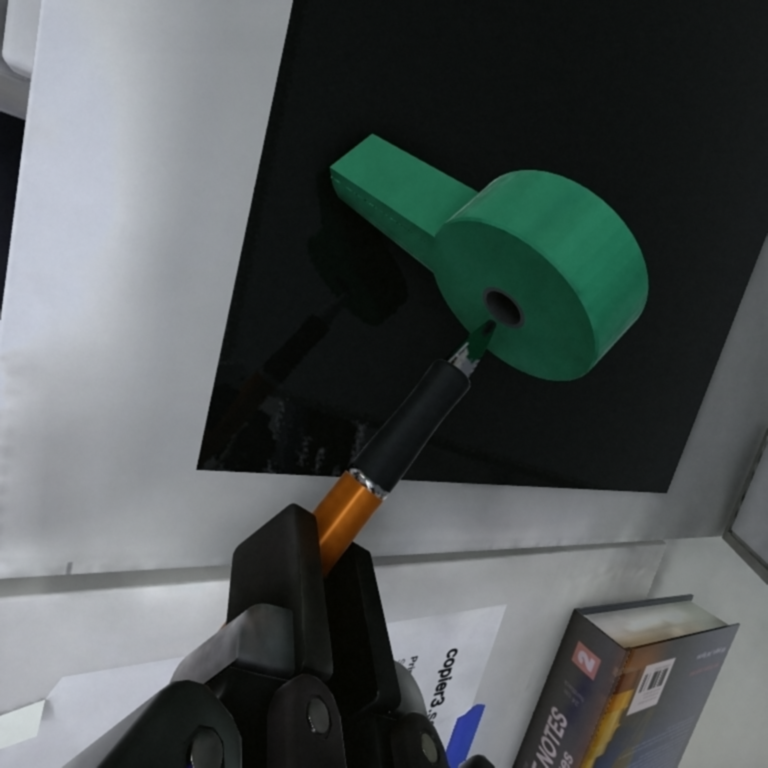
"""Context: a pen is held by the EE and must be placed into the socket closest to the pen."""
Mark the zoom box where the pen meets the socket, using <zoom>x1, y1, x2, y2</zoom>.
<zoom>380, 270, 540, 430</zoom>
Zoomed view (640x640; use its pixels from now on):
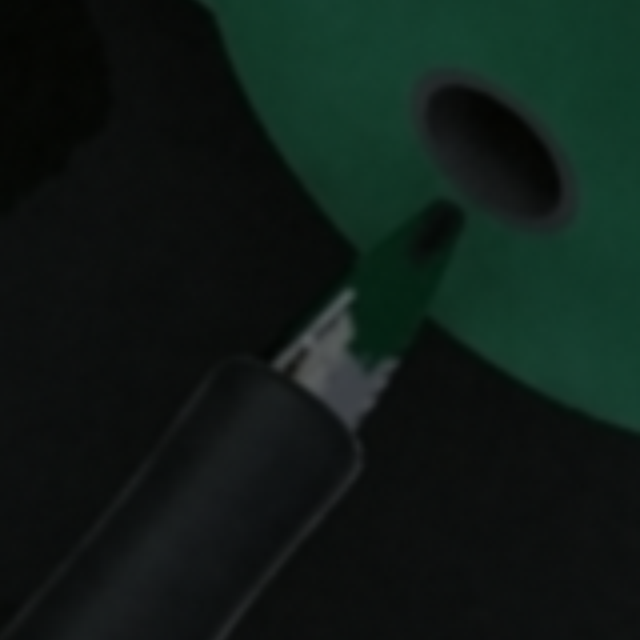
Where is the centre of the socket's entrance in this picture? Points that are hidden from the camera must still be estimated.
(491, 152)
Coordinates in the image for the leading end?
(451, 209)
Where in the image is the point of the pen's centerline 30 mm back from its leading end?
(185, 548)
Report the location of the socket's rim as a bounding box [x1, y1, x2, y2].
[425, 84, 561, 218]
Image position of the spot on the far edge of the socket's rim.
(462, 181)
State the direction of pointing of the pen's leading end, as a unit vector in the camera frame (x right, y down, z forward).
[0.62, -0.76, 0.17]
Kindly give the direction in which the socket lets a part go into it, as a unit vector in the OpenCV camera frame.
[0.71, -0.68, 0.19]
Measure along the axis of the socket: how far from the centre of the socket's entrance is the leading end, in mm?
2.4 mm
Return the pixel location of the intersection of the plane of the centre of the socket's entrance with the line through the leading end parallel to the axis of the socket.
(474, 187)
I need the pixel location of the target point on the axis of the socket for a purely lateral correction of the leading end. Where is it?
(468, 175)
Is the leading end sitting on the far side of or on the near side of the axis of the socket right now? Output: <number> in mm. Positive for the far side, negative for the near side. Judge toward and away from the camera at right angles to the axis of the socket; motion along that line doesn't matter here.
5.0
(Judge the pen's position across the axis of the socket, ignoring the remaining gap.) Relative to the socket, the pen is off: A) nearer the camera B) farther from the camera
B
